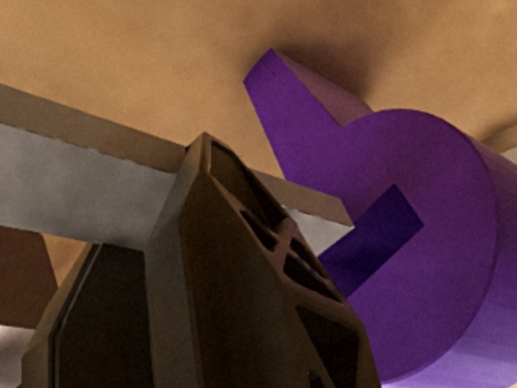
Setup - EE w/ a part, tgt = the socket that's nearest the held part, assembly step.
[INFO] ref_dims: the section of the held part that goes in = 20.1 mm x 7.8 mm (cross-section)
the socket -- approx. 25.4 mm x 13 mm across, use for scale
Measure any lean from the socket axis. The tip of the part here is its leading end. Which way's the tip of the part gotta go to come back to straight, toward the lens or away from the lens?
Toward

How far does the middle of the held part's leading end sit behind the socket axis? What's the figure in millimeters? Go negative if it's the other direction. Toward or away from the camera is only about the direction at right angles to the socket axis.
6

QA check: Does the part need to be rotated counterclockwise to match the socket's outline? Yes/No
Yes

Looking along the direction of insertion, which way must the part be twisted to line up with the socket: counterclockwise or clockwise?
counterclockwise

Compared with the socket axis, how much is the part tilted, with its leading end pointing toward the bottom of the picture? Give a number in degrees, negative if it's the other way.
-1

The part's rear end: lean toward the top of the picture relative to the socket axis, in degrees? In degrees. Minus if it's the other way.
-1

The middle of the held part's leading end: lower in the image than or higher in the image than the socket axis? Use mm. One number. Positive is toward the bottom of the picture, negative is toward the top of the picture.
3

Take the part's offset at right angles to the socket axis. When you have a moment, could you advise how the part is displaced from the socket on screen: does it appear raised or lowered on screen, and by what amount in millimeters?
Lowered, 3 mm

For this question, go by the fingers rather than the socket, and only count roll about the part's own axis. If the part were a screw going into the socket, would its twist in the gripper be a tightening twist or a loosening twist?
It would be a loosening twist of 2 degrees.
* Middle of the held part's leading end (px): [312, 240]
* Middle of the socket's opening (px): [368, 243]
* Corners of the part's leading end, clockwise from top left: [273, 252], [339, 197], [355, 227], [286, 281]
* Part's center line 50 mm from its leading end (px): [129, 189]
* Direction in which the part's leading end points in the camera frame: [0.61, 0.15, 0.77]
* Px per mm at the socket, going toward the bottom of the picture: 4.6
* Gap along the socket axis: 11 mm
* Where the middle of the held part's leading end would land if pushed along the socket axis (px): [343, 250]
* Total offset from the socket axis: 7 mm
